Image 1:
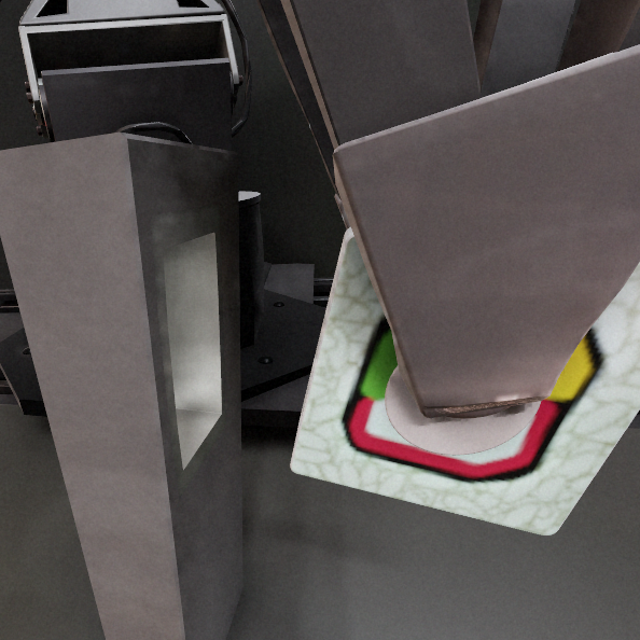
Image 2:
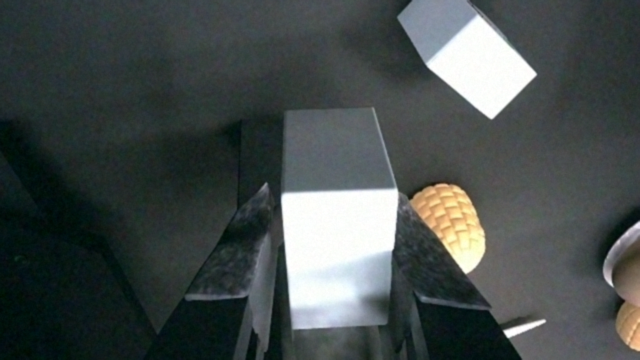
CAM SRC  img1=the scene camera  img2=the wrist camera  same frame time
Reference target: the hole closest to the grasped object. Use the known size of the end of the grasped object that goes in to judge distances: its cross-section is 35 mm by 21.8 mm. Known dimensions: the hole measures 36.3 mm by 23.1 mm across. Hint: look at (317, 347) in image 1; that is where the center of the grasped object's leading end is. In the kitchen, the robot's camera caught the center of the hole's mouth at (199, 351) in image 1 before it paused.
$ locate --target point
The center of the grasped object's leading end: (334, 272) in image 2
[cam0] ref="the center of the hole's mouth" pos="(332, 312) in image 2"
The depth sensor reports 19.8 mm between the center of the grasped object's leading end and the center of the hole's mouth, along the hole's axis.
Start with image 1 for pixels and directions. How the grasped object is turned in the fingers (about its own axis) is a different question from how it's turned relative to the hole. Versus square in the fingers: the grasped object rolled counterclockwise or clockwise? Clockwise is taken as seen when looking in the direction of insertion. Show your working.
Across its leading end, its midline runs from (294, 441) to (347, 226)
Square in the fingers, that would run from (294, 443) to (347, 226)
So it's rolled about 3° counterclockwise
Final answer: Counterclockwise
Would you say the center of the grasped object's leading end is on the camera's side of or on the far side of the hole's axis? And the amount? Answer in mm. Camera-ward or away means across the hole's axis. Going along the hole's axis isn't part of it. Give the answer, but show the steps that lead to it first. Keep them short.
Image 1: leading end at (317, 347), hole at (199, 351)
Image 2: leading end at (334, 272), hole at (332, 312)
Let g be the gap along the axis, d the offset away from image 1's camera, and s the offset downward in image 1
s ≈ -1.8 mm
In image 1 it looks 18.8 mm out along the axis: 0.94 g + 0.35 d = 18.8
In image 2 it looks -0.7 mm across the axis (right is positive): -0.99 d + 0.13 s = -0.7
Solving: g = 19.8 mm, d = 0.5 mm
Final answer: 0.5 mm to the far side
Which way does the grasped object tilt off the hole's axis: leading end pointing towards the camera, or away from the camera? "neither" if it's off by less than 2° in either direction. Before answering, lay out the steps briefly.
If it were straight, the grasped object would be seen about 85° from end-on
It's seen about 91° from end-on
Its tail end leans 91 - 85 = 6° away from the camera, so its leading end points towards the camera
Final answer: Towards
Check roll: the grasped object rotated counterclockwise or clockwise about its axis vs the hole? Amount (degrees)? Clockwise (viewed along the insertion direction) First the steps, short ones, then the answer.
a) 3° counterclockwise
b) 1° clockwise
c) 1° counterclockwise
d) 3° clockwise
Across its leading end, its midline runs from (294, 441) to (347, 226)
Matched to the hole, that would run from (295, 438) to (347, 227)
So it's rolled about 3° clockwise
Final answer: d
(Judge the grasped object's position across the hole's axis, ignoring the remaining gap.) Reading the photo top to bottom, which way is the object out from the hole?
Toward the top
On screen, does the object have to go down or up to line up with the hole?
Down
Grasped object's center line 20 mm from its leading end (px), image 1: (456, 371)
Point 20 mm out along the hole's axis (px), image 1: (317, 358)
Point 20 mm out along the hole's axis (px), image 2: (338, 266)
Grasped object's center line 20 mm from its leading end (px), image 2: (334, 207)
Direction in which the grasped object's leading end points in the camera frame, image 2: [0.02, 0.83, 0.56]
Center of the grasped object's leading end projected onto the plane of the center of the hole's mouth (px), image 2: (329, 317)
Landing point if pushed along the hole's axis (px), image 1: (200, 340)
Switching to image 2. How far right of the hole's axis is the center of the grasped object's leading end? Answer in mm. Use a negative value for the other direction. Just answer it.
-0.8
